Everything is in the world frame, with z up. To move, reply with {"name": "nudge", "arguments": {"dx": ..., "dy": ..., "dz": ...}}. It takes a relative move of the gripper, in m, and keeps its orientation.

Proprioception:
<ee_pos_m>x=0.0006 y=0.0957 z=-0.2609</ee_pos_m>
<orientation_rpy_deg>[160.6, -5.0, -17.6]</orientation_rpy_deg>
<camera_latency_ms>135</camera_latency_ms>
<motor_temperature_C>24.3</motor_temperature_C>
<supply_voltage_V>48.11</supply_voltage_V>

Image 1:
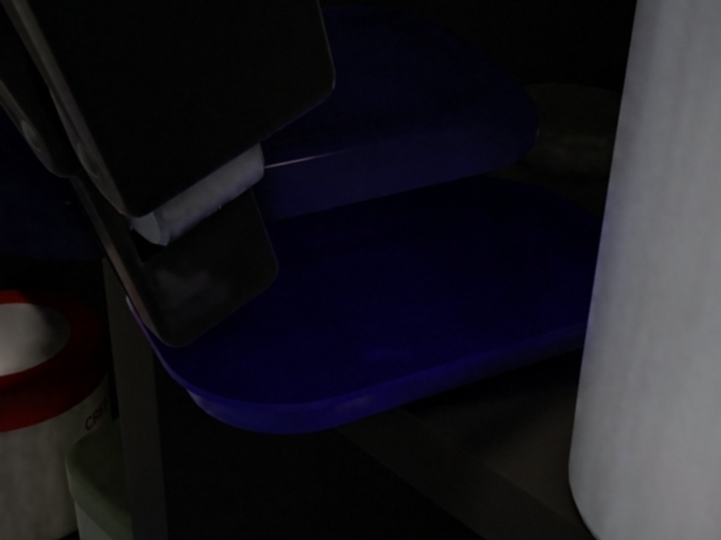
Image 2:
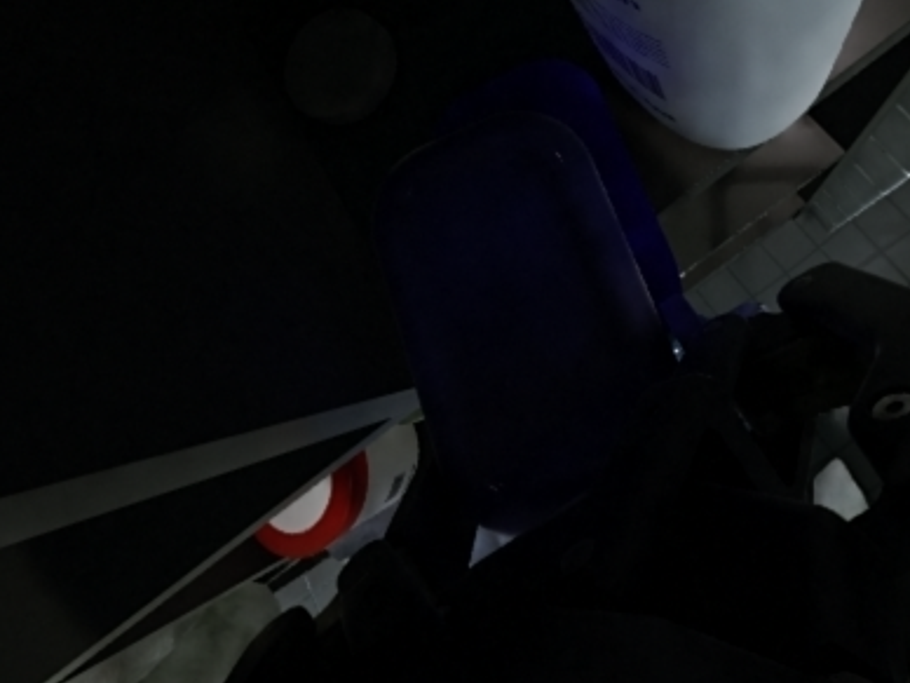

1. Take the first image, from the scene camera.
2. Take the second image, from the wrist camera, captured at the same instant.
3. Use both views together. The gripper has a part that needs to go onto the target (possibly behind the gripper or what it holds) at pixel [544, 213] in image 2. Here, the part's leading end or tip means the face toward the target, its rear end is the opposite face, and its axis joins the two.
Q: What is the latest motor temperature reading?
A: 24.3 C

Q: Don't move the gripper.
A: {"name": "nudge", "arguments": {"dx": 0.0000, "dy": 0.0000, "dz": 0.0000}}
